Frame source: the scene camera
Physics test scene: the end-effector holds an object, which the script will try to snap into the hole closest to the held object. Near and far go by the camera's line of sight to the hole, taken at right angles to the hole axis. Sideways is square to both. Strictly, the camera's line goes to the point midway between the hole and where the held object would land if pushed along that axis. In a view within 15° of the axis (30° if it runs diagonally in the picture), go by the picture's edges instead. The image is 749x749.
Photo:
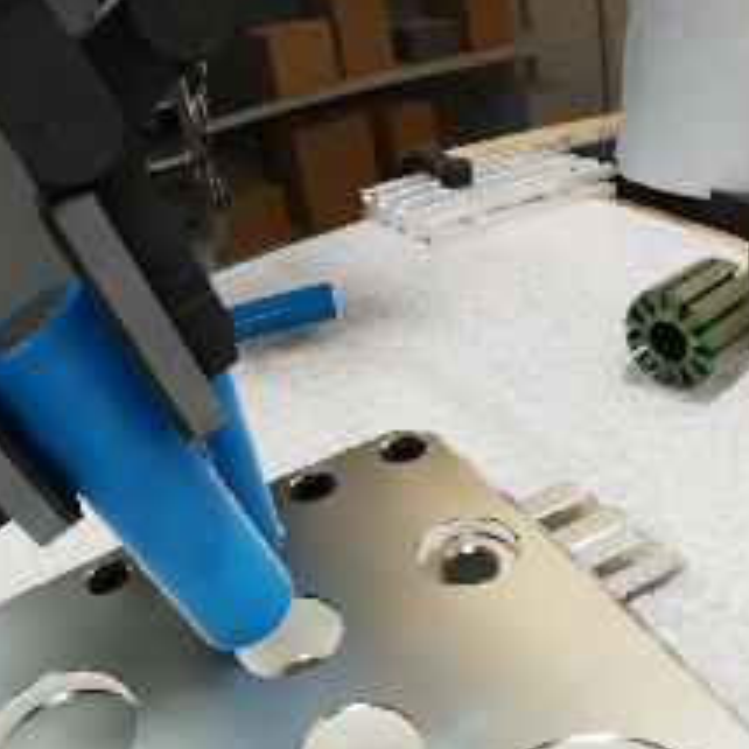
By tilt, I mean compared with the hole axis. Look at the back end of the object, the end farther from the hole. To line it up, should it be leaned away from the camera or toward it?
Away

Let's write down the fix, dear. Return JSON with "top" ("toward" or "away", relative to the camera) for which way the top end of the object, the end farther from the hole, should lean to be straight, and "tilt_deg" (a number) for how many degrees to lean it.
{"top": "away", "tilt_deg": 2}

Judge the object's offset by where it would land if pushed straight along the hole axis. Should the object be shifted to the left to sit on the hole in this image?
No

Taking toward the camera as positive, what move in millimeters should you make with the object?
6.0 mm

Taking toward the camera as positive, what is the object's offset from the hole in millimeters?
-6.0 mm

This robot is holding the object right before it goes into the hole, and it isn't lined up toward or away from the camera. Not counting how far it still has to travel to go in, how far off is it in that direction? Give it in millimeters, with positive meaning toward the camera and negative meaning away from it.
-6.0 mm

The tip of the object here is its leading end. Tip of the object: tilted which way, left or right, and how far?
14° to the right

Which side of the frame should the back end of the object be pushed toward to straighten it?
Right

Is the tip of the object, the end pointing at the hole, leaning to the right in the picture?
Yes
